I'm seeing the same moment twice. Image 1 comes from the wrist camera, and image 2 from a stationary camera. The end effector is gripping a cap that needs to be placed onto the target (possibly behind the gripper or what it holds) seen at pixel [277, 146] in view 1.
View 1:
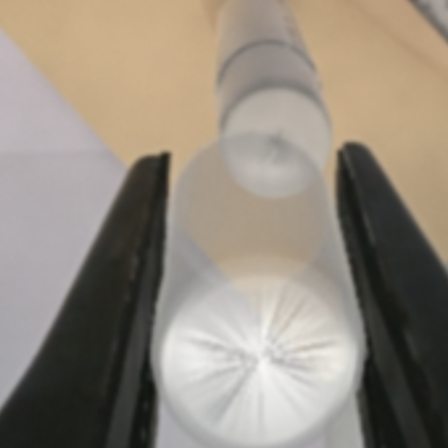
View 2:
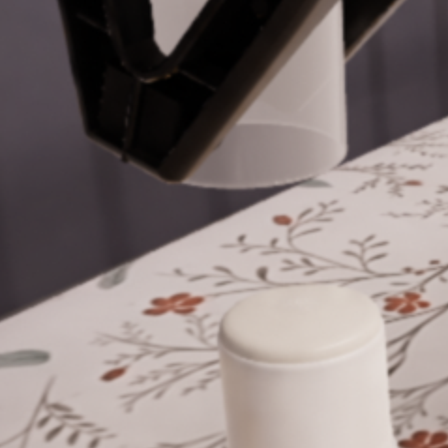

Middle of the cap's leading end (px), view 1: (251, 211)
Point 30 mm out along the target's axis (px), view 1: (295, 250)
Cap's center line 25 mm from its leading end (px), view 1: (259, 357)
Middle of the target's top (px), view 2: (298, 303)
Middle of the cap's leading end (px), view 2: (247, 153)
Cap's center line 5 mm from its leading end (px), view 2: (245, 116)
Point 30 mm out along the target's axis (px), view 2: (281, 96)
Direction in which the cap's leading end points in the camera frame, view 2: [-0.01, 0.94, 0.35]
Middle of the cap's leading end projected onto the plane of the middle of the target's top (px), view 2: (262, 319)
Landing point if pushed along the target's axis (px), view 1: (245, 136)

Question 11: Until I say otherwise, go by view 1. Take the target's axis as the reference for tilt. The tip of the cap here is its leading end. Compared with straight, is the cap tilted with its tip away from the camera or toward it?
It's tilted with its tip toward the camera.

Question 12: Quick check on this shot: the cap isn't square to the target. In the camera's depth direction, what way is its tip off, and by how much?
Toward the camera, 3°

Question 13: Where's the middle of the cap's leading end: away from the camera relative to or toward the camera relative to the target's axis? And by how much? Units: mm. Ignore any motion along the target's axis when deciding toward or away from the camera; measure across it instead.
Toward, 2.8 mm

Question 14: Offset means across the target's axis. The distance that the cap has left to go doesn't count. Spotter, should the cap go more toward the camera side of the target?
No

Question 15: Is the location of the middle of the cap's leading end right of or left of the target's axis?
Left

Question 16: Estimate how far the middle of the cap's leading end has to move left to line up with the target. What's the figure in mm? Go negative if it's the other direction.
-5.9

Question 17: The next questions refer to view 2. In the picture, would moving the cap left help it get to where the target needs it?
No

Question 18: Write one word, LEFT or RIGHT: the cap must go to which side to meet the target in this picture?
RIGHT

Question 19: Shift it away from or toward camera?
Away
